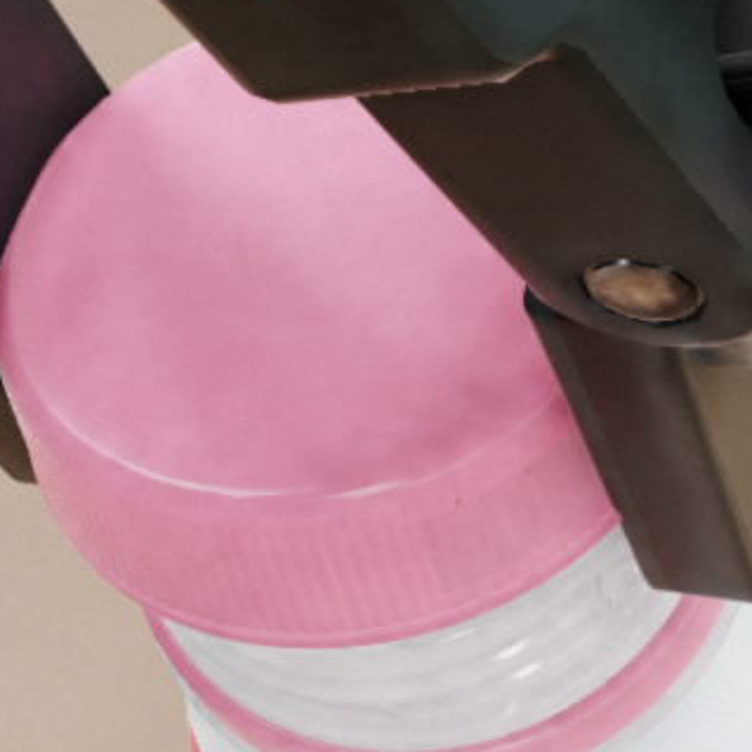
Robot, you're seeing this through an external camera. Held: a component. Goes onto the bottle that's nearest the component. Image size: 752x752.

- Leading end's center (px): (353, 355)
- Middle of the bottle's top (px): (376, 397)
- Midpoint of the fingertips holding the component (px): (417, 399)
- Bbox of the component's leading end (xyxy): [31, 103, 704, 649]
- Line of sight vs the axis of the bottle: 31°
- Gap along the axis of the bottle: 5 mm
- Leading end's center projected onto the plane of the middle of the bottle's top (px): (374, 397)
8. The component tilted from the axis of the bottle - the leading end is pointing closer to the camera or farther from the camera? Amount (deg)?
7° closer
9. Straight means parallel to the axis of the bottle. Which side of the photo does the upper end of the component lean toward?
The right.
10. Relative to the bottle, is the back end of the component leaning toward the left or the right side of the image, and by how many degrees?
Toward the right side, 4 degrees
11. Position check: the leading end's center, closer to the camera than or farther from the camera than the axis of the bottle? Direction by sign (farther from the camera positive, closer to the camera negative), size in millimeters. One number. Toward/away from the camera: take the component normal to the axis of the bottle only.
0
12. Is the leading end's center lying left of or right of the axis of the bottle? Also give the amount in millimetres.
0 mm
